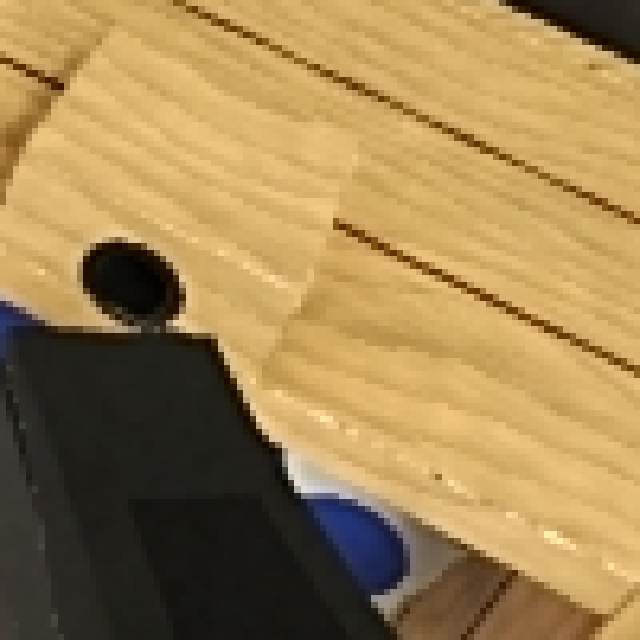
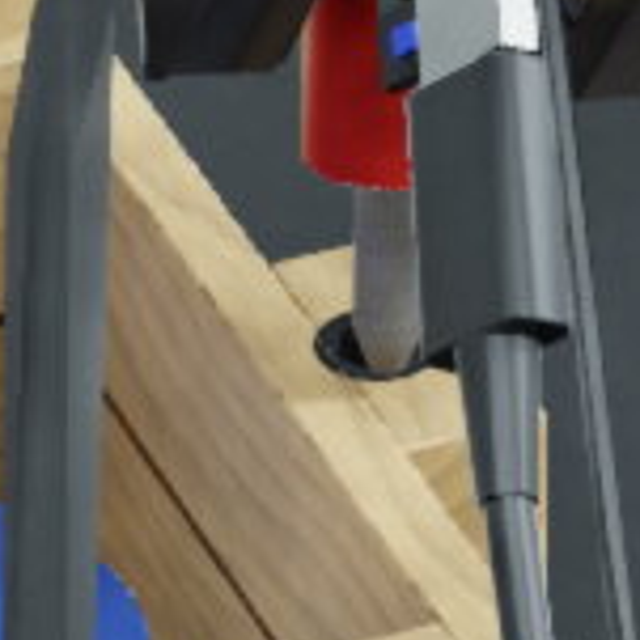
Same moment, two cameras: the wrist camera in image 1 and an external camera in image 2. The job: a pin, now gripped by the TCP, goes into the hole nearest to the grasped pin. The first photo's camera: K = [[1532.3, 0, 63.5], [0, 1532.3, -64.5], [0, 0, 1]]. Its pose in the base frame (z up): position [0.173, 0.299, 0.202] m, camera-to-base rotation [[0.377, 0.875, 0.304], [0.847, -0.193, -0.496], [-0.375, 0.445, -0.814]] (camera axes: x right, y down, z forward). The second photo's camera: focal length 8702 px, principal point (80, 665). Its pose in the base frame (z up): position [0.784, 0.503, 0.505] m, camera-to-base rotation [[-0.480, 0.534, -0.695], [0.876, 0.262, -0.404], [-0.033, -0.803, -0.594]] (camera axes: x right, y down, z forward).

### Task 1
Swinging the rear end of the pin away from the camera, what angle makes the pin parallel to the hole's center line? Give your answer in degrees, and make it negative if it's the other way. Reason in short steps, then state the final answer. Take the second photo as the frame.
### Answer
If it were straight, the pin would be seen about 55° from end-on
It's seen about 71° from end-on
Its rear end leans 71 - 55 = 16° away from the camera, so its leading end points towards the camera
So: -16

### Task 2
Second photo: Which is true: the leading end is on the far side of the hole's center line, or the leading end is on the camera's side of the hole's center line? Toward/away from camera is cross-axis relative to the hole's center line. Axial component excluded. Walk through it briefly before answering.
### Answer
The second photo: leading end at (387, 370), hole at (378, 344)
The first photo: leading end at (178, 340), hole at (131, 285)
Let g be the gap along the axis, d the offset away from the second photo's camera, and s the offset to the right in the second photo
s ≈ 0.7 mm
In the second photo it looks -2.2 mm out along the axis: 0.82 g + 0.57 d = -2.2
In the first photo it looks 6.5 mm across the axis (right is positive): -0.95 d + 0.32 s = 6.5
Solving: g = 1.9 mm, d = -6.6 mm
So: Camera's side

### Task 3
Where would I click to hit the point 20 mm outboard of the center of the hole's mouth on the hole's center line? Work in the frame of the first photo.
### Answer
(53, 429)

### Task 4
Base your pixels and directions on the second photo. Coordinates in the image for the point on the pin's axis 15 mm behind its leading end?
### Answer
(391, 198)

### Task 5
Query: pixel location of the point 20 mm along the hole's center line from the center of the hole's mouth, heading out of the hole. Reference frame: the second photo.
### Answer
(375, 143)

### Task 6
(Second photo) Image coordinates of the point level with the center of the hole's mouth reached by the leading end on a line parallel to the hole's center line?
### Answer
(387, 388)

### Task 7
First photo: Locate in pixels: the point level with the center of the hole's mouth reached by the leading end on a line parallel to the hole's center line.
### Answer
(184, 327)

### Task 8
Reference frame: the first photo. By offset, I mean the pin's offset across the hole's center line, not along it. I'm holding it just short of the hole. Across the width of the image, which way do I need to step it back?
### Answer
To the left.

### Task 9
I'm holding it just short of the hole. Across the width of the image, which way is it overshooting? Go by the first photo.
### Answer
To the right.
